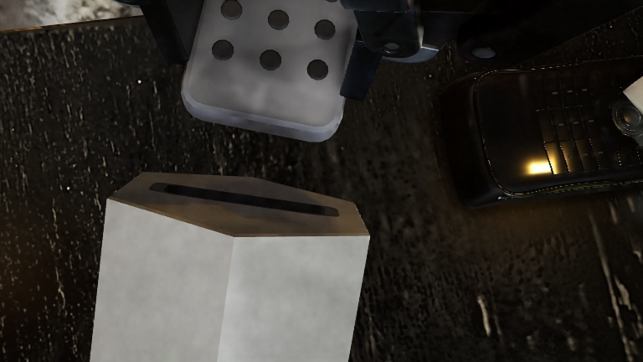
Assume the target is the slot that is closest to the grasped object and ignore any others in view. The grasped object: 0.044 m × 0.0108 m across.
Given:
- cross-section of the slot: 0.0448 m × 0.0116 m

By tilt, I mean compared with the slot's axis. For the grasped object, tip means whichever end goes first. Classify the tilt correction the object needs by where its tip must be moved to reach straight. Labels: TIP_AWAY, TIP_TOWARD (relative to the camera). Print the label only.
TIP_AWAY

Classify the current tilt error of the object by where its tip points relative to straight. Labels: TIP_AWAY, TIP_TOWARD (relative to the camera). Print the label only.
TIP_TOWARD

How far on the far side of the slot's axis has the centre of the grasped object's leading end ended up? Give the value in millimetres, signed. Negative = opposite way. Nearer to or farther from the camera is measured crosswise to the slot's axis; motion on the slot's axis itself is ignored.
-1.9

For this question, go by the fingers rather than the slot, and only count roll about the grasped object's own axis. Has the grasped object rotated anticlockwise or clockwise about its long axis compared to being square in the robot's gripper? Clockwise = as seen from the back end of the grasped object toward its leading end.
anticlockwise

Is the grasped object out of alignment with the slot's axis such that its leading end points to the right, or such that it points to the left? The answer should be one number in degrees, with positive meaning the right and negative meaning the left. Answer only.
-3

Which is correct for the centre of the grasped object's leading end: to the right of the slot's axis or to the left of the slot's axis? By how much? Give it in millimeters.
right, 0.4 mm

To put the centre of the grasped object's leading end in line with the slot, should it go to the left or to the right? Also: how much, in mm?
left, 0.4 mm

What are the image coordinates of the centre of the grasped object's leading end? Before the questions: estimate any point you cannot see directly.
(257, 128)

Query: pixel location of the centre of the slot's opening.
(245, 199)

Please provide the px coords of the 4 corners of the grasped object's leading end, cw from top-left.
(186, 108), (328, 137), (324, 146), (188, 119)

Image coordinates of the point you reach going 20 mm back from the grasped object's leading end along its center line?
(270, 60)

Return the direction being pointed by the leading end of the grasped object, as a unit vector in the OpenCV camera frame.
[-0.16, 0.96, -0.23]

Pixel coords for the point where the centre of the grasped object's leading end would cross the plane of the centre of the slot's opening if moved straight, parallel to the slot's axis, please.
(247, 201)
